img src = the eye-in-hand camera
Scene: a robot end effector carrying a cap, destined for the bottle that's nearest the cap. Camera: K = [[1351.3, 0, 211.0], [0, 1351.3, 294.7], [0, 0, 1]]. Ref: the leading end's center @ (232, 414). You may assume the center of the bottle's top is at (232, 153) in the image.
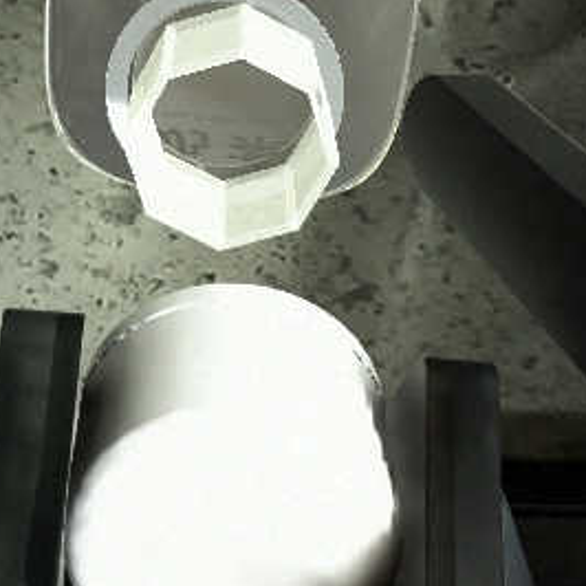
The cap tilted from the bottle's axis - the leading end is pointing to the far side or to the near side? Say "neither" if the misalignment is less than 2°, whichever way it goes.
neither

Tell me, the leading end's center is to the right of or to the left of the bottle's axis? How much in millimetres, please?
0 mm

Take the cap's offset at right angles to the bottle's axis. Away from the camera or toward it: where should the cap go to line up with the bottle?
Toward it

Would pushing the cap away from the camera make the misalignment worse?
Yes

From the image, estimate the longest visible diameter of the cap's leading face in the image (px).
302

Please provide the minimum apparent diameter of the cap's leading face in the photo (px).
254

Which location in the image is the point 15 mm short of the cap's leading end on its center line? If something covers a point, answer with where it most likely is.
(233, 503)

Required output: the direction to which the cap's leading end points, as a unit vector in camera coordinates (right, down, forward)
[0.01, -0.48, 0.88]

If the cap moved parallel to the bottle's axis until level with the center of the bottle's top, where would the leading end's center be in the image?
(230, 261)
